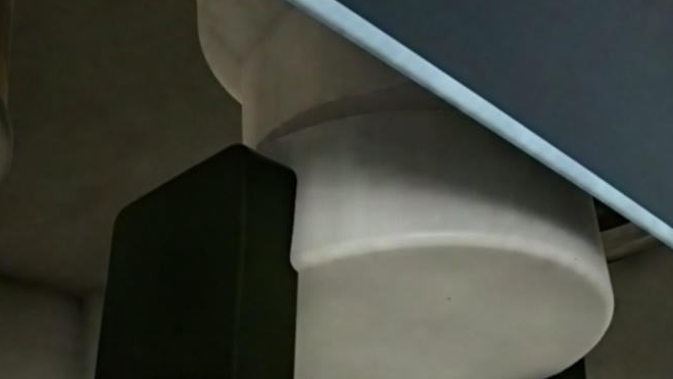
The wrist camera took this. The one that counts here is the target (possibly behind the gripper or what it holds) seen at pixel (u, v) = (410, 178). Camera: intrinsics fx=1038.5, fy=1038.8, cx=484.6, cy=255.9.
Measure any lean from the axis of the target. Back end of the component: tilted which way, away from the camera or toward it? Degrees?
Toward the camera, 4.3°

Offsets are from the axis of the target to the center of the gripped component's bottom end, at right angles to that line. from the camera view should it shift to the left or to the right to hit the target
to the right

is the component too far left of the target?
yes

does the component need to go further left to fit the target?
no

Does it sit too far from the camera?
No.

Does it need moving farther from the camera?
Yes.
